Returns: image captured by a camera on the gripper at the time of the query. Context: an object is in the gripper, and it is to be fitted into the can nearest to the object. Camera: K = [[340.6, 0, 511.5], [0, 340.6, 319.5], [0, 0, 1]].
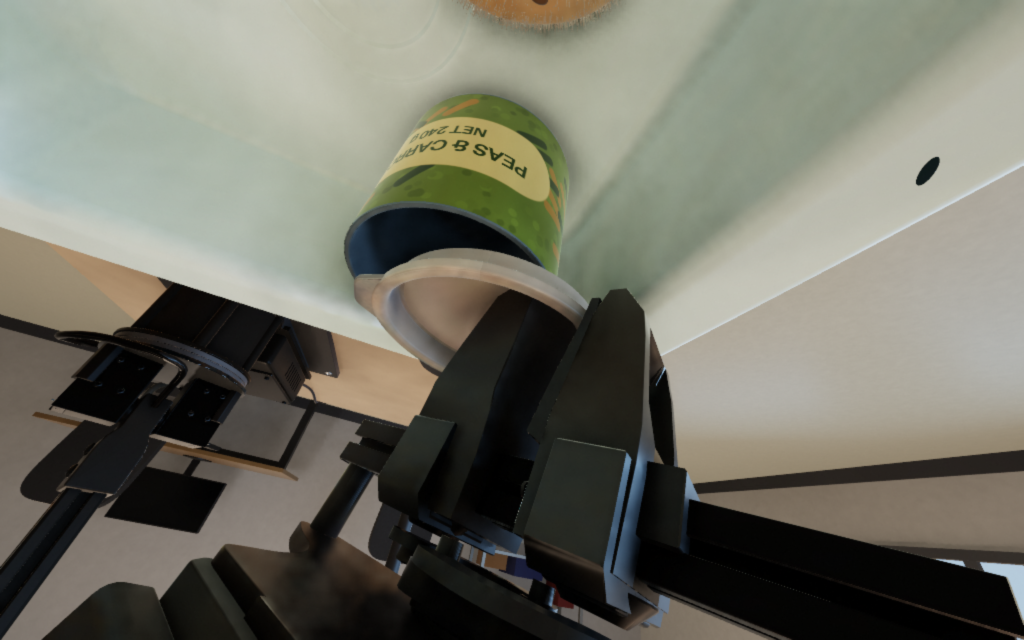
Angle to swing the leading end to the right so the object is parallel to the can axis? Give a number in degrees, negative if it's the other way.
-3

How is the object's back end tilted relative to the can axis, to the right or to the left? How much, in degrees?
3 deg left

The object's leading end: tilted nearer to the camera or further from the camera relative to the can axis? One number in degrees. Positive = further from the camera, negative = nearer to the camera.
-2
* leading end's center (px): [496, 319]
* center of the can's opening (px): [449, 290]
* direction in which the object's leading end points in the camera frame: [0.23, -0.82, 0.53]
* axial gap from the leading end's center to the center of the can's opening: 7.0 mm
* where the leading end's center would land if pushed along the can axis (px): [500, 301]
